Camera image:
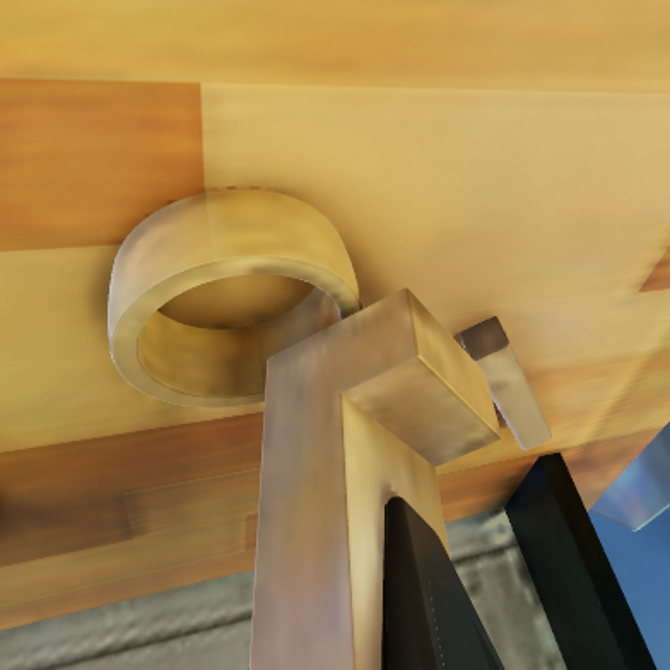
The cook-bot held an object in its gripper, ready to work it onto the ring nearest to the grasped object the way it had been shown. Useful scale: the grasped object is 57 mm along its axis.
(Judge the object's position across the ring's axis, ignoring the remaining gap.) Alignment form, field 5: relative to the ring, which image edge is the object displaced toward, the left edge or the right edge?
Right edge

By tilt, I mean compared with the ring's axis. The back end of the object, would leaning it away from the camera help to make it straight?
Yes

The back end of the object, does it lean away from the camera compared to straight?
No

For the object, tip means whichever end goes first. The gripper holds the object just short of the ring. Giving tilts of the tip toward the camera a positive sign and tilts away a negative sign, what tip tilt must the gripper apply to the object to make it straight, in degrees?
+6°

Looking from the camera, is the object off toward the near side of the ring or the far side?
Far side

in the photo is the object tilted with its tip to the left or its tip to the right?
right

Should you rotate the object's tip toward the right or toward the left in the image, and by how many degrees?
Toward the left, 9°

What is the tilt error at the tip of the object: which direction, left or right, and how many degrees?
Right, 9°
